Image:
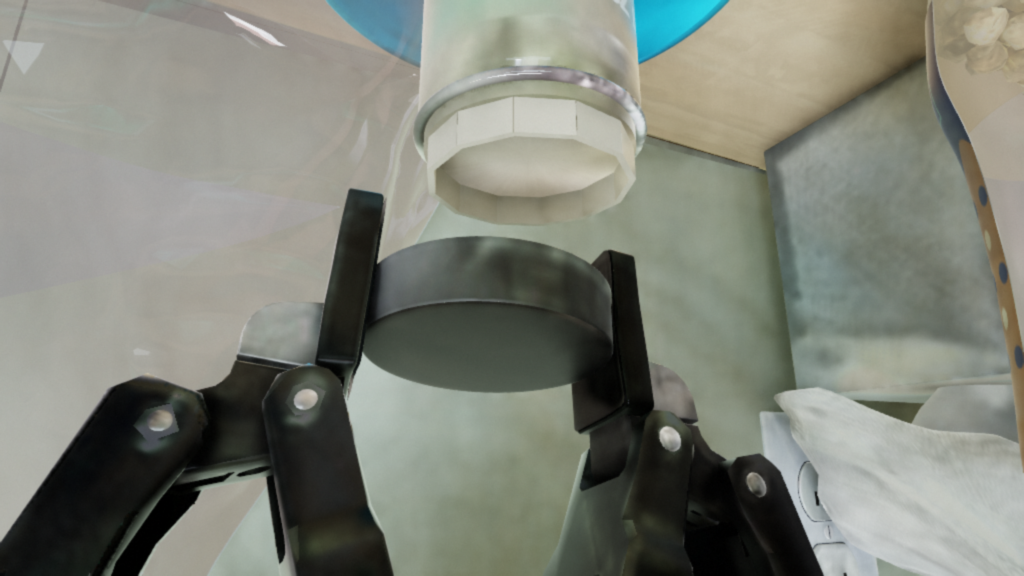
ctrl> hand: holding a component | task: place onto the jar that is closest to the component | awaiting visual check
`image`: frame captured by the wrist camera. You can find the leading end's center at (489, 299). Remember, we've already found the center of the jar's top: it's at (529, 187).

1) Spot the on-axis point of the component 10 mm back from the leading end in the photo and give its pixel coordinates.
(487, 345)
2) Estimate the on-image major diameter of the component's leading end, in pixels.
245 px
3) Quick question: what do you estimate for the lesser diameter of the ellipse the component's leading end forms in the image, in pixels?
109 px
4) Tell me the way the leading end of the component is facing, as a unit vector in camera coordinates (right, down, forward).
[0.02, -0.89, 0.46]
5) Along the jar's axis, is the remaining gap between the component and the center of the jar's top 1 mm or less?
no
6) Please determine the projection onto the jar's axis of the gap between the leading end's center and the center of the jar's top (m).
0.024 m
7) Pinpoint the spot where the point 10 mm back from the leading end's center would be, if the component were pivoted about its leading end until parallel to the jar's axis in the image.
(488, 347)
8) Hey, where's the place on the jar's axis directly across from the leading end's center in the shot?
(530, 294)
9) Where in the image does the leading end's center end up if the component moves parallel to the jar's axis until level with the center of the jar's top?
(490, 195)
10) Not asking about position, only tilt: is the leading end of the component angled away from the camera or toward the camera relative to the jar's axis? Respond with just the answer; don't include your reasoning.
away
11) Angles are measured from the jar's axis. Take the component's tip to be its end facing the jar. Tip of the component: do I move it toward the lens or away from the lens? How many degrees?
Toward the lens, 11°
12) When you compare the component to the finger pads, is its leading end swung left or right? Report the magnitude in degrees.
left, 1°
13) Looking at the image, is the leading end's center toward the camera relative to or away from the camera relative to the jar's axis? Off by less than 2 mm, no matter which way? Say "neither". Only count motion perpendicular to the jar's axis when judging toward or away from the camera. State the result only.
away
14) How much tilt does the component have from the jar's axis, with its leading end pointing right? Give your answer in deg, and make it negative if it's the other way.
1
